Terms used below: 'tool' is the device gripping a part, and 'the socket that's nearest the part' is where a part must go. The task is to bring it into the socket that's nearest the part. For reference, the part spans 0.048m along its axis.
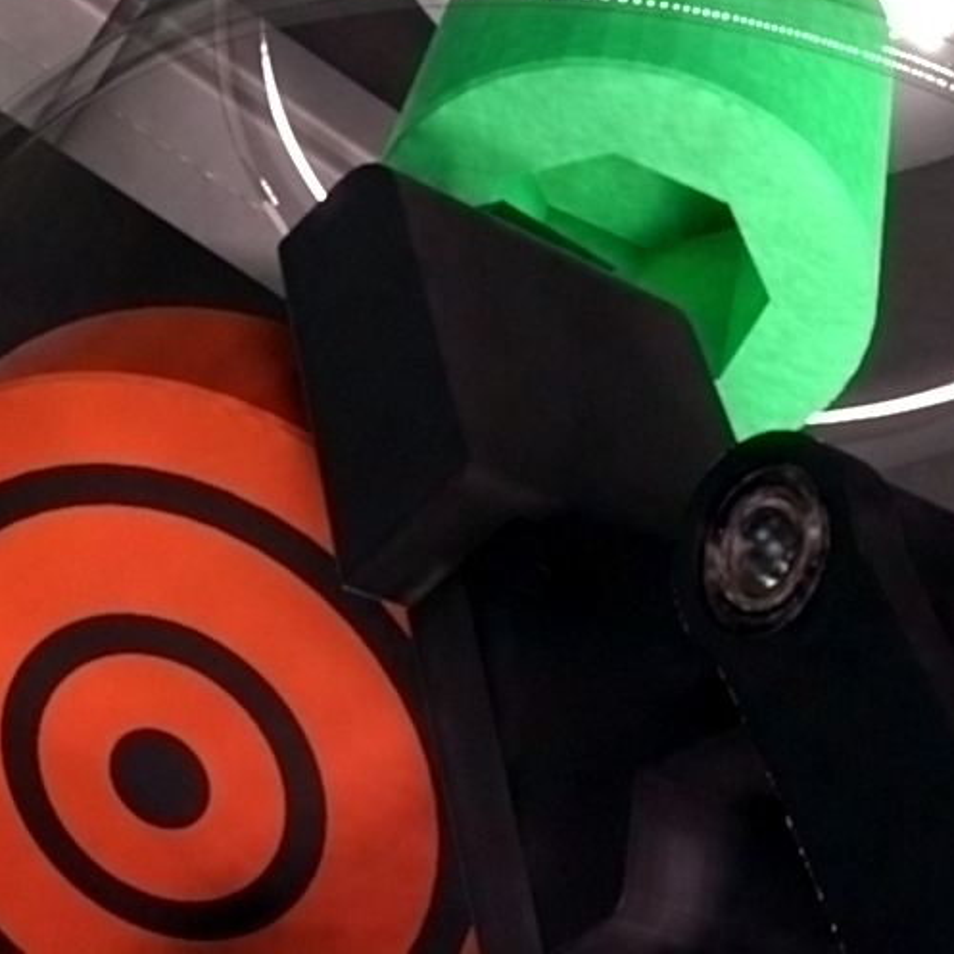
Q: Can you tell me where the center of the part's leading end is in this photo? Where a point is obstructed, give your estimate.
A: [494, 354]
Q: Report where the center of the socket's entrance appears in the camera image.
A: [611, 280]
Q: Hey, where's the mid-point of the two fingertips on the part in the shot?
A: [191, 609]
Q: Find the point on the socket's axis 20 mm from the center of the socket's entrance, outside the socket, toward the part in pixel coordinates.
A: [563, 481]
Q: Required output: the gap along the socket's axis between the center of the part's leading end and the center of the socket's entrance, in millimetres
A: 13
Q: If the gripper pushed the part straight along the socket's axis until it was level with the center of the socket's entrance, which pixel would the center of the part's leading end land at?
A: [531, 234]
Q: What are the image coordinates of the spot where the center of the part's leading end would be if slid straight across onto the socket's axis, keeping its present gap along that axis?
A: [582, 403]
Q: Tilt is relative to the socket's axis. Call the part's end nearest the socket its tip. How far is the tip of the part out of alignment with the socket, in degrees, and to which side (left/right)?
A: 9.9 degrees, right
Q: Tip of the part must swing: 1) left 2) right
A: 1
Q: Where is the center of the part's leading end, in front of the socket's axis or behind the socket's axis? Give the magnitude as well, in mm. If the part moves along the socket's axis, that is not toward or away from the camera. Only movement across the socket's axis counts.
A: 2 mm in front
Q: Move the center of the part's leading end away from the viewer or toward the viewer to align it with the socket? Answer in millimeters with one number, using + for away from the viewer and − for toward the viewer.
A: 2
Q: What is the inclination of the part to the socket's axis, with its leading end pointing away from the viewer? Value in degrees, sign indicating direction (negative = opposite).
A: 15.4
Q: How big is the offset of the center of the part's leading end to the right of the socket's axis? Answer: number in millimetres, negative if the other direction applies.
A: -6
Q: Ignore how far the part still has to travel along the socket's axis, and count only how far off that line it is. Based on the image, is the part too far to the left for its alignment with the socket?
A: Yes
